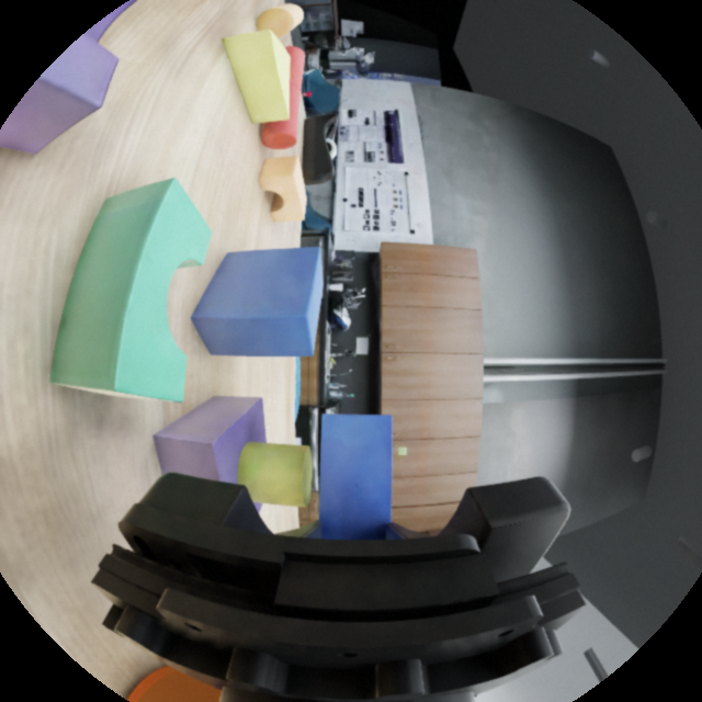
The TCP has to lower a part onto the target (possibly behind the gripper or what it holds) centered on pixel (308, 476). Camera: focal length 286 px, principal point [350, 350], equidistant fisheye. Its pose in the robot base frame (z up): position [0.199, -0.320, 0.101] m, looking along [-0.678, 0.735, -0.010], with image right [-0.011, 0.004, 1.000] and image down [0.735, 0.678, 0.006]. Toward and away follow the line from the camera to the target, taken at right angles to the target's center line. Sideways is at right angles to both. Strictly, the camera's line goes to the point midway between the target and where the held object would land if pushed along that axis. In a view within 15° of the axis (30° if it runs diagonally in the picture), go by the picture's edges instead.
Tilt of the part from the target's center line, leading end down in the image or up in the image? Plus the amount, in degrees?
1 degree up

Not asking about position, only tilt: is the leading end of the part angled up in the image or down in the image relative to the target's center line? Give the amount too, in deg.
1 degree up

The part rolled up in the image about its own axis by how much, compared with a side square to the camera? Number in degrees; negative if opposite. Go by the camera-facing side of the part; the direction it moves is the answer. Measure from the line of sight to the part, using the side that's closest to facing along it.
-7

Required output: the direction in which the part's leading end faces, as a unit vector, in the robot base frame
[-0.01, 0.00, -1.00]

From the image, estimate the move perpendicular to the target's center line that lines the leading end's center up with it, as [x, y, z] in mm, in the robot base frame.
[2.3, -9.0, 0.0]

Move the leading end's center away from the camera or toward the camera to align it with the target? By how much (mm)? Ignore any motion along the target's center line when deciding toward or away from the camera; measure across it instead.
Unclear from this view: probably between 16.0 mm toward and 2.0 mm away. I'd look again from closer, or from another side.

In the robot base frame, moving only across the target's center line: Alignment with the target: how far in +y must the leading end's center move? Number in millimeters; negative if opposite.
-9.0

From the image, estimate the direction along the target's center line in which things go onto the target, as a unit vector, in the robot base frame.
[0.00, 0.00, -1.00]

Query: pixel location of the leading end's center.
[326, 477]

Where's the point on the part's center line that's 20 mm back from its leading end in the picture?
[358, 478]

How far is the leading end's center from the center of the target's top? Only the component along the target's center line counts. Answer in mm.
10.1 mm

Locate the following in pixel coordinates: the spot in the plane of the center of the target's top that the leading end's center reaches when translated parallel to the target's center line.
[310, 477]
